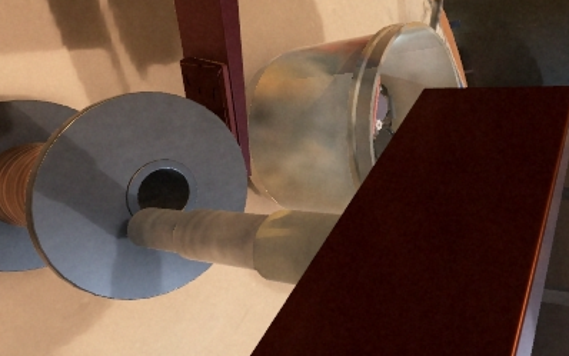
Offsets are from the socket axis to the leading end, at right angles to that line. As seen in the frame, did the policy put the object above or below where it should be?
Below
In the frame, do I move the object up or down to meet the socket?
up
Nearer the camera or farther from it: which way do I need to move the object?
Farther from it.
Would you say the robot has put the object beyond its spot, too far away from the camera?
No
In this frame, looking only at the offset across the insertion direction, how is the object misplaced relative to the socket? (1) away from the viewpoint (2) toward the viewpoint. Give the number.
2
